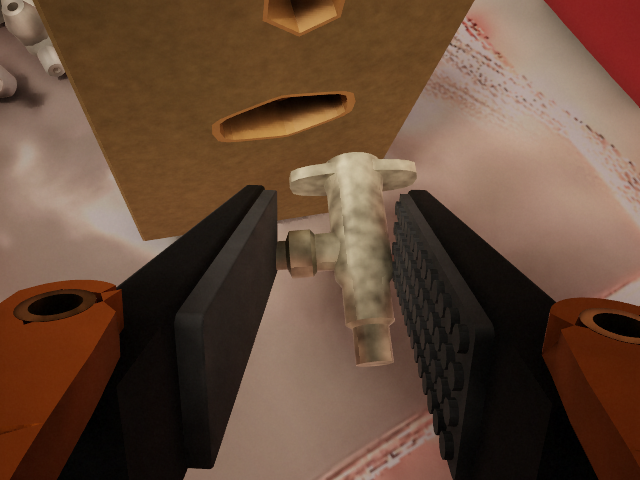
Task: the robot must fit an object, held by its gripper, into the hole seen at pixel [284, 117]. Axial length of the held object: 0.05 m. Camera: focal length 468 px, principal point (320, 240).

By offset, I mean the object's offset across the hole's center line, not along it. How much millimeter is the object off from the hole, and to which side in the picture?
13.1 mm to the right
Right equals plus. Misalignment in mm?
13.1 mm
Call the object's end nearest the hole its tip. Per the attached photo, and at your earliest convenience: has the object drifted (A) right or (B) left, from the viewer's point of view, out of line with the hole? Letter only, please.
A
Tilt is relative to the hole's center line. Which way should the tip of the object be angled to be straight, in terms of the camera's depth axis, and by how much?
Toward the camera, 4.1°
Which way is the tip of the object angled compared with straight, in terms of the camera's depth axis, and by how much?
Away from the camera, 4.1°
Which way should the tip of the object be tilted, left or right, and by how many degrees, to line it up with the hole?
Left, 8.9 degrees
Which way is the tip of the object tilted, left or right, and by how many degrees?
Right, 8.9 degrees
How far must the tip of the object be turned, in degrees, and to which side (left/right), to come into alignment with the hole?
8.9 degrees, left
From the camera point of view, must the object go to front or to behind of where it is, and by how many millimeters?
To front, 6.9 mm
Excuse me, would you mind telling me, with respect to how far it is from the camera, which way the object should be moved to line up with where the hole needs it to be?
Nearer the camera
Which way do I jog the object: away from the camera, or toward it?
toward
